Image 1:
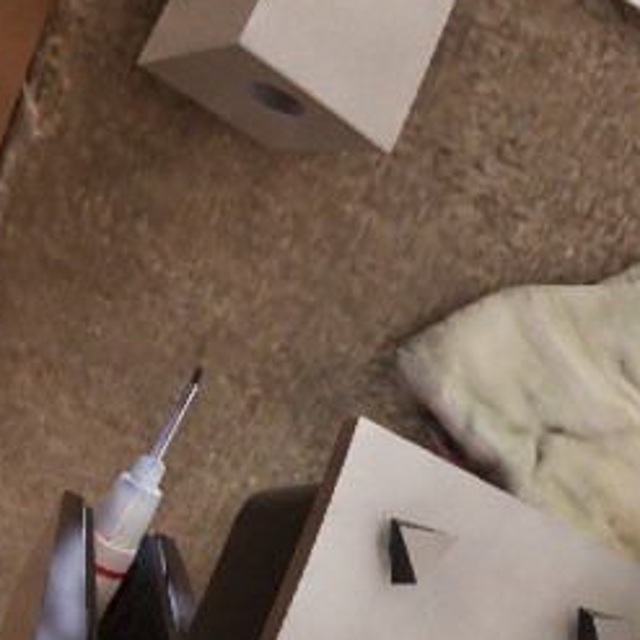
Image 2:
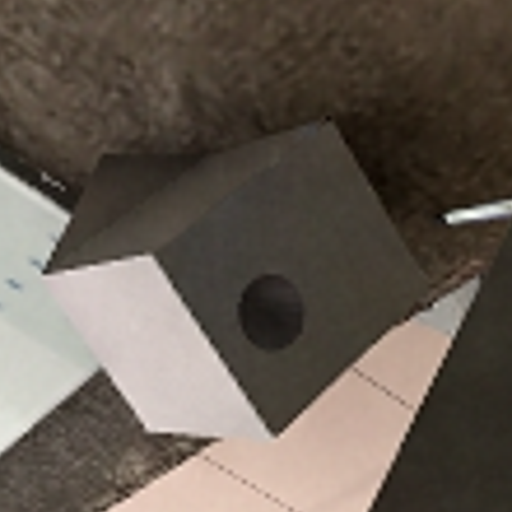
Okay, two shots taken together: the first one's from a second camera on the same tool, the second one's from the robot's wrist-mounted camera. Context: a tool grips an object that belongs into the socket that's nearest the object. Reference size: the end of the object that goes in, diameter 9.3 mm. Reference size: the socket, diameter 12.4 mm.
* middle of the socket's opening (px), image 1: (274, 98)
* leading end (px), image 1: (201, 367)
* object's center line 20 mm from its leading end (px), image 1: (151, 464)
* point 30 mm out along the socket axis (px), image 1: (202, 245)
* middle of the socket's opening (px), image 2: (272, 312)
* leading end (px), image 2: (434, 220)
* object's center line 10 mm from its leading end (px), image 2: (489, 211)
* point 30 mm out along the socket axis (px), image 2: (384, 302)
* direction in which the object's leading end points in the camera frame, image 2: [-0.59, 0.10, 0.80]
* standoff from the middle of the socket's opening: 0.0492 m
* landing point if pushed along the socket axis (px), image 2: (237, 255)
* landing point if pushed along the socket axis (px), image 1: (316, 129)
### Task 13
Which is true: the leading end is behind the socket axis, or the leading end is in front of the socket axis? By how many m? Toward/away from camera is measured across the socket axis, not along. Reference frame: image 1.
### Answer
0.0057 m behind
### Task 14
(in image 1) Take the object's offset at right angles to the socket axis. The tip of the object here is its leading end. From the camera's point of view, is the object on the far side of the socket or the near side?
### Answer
The far side
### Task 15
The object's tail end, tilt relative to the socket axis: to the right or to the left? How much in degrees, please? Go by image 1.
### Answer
0 degrees
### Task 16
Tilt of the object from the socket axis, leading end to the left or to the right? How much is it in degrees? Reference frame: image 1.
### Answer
0 degrees
